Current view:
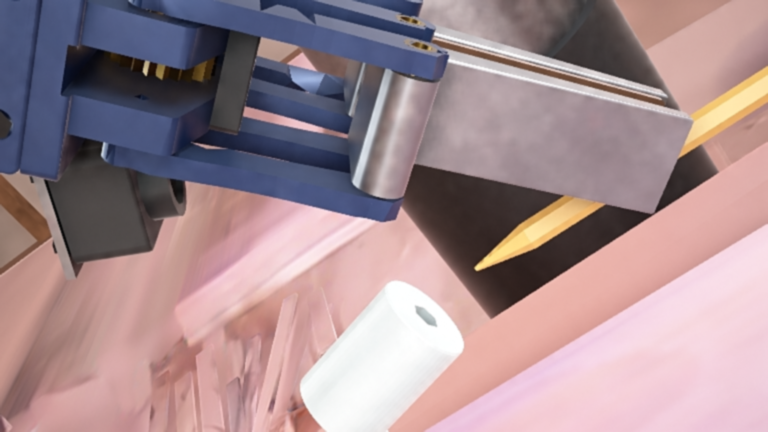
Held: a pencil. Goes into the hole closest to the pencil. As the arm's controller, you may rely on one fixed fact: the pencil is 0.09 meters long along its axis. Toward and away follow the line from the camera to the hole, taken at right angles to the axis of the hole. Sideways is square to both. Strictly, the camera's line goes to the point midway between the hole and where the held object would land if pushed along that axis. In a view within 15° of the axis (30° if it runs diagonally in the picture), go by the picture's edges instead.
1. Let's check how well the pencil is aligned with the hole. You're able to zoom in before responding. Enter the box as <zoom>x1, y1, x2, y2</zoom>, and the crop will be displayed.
<zoom>350, 180, 590, 420</zoom>
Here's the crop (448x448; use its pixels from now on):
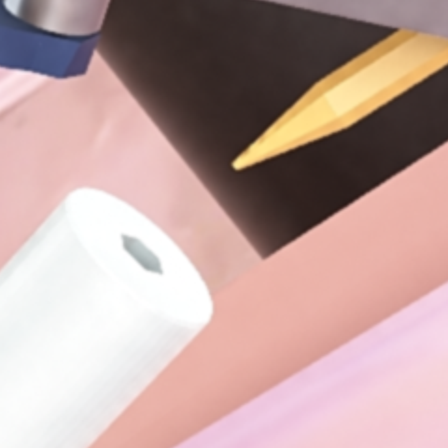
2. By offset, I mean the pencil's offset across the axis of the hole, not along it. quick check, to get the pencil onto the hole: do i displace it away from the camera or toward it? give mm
away from the camera, 2.6 mm
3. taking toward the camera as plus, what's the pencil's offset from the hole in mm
+2.6 mm
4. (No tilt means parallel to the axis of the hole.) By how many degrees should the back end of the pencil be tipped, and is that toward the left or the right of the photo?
14°, toward the left.
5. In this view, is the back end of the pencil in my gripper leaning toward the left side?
No
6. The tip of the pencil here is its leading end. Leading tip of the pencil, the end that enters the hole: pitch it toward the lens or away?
Away
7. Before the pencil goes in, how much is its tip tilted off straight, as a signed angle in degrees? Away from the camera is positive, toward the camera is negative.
-7°
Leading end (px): [234, 166]
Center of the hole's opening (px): [141, 254]
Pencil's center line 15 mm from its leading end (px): [339, 100]
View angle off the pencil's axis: 82°
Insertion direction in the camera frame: [-0.63, 0.72, 0.30]
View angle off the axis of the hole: 70°
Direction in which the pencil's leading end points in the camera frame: [-0.82, 0.54, 0.20]
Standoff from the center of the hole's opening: 17.3 mm
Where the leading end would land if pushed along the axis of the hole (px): [143, 265]
